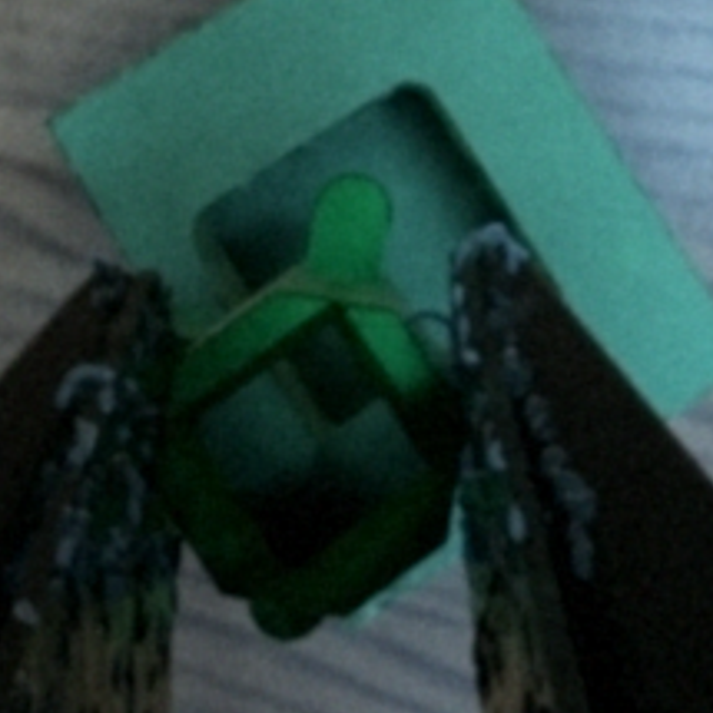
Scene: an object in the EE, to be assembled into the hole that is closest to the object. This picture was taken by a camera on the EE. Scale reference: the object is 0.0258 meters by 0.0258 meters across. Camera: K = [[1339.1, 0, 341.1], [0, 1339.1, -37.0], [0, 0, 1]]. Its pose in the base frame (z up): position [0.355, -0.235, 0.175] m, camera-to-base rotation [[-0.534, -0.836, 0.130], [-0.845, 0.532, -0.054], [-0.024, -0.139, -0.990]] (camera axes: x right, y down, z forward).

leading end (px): (330, 360)
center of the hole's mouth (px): (376, 268)
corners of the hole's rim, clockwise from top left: (178, 222), (420, 68), (578, 315), (331, 476)
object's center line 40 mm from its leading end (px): (313, 434)
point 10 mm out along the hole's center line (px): (377, 277)
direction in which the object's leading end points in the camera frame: [0.02, 0.17, 0.98]
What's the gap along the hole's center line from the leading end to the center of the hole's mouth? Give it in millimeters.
Hard to tell when looking along the axis: roughly 2 to 17 mm. A side view would settle it.
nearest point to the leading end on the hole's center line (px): (376, 275)
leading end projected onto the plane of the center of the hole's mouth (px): (332, 349)
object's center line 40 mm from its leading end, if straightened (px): (310, 457)
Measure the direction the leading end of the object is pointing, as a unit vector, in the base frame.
[-0.03, 0.02, -1.00]
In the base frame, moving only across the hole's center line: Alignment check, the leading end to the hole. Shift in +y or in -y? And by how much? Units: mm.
-y, 8 mm
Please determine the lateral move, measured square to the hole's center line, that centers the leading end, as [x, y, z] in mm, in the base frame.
[4.3, -7.9, 0.0]
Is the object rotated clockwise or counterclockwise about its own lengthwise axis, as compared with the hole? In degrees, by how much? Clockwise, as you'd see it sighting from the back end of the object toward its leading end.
counterclockwise, 3°
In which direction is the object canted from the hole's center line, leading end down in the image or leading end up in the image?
down
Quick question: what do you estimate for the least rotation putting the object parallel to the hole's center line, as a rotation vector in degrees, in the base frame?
[-1, -2, 0]
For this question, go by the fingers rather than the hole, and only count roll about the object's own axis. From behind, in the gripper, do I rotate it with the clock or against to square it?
with
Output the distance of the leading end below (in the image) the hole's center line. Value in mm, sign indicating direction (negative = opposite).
8
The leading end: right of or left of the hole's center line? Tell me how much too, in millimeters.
left, 4 mm
